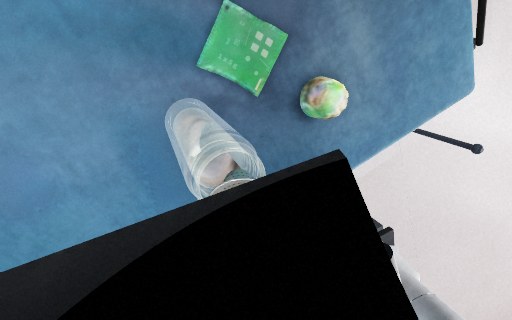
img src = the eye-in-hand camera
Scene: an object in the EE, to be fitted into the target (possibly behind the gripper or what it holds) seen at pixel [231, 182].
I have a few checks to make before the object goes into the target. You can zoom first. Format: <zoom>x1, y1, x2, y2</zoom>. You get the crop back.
<zoom>170, 110, 310, 250</zoom>
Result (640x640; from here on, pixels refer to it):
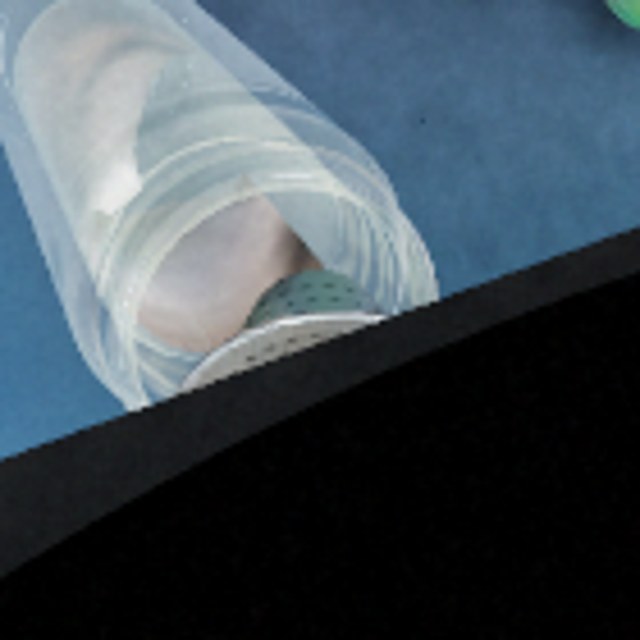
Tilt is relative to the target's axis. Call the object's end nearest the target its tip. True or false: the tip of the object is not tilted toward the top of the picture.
False
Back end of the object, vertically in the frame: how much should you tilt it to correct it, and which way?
14°, up
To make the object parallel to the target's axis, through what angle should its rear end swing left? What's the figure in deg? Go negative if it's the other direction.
-13
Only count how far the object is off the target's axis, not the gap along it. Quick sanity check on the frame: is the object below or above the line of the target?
Above
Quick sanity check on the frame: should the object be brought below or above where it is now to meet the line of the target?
Below
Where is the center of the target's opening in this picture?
x=283, y=331
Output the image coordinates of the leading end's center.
x=314, y=320
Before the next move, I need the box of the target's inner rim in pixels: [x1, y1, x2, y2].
[133, 189, 421, 463]
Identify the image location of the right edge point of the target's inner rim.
x=422, y=309
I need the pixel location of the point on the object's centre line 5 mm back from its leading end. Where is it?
x=316, y=340
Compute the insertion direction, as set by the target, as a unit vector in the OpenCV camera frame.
[-0.36, -0.34, 0.87]
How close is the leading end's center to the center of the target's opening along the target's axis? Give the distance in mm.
6.1 mm
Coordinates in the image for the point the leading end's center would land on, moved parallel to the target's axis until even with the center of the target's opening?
x=302, y=305
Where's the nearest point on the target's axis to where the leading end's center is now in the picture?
x=294, y=347
